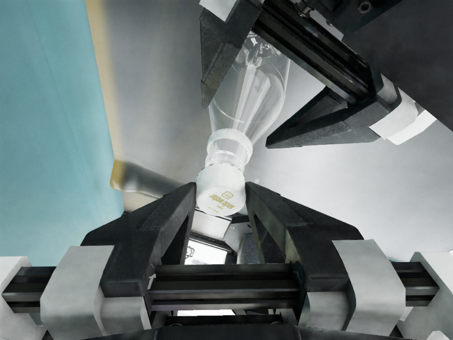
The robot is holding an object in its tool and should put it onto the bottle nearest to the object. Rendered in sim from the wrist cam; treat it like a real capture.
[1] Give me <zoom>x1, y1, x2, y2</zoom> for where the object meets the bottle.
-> <zoom>170, 140, 270, 240</zoom>
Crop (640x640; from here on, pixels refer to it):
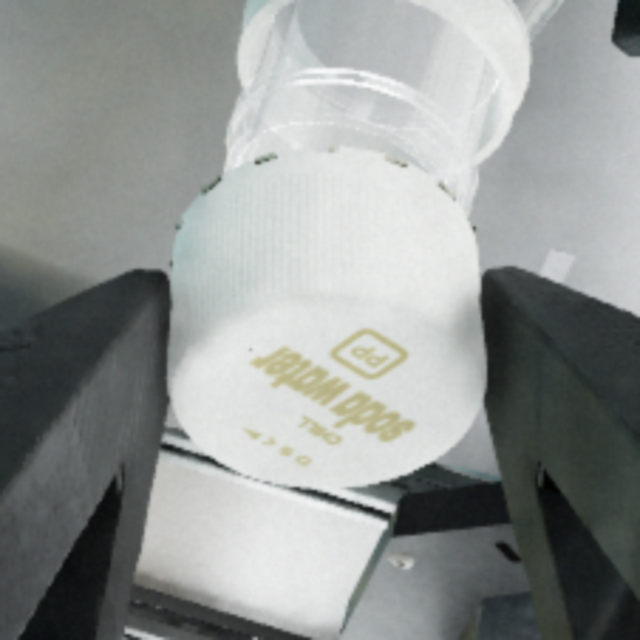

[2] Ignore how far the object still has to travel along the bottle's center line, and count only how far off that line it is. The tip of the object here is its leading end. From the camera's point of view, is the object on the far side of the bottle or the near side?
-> The far side

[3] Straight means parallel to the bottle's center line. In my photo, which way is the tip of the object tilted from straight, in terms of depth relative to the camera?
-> Away from the camera

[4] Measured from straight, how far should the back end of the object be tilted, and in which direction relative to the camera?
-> 8°, away from the camera

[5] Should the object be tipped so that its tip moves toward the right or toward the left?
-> Its tip should move toward the right.

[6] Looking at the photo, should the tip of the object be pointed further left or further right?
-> It should be pointed further right.
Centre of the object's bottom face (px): (325, 255)
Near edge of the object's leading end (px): (354, 144)
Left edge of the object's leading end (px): (172, 235)
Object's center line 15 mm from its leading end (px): (327, 372)
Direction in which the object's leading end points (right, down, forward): [-0.03, -0.70, 0.71]
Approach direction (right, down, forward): [0.22, -0.75, 0.63]
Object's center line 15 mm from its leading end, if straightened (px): (288, 378)
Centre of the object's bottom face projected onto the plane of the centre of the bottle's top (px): (339, 208)
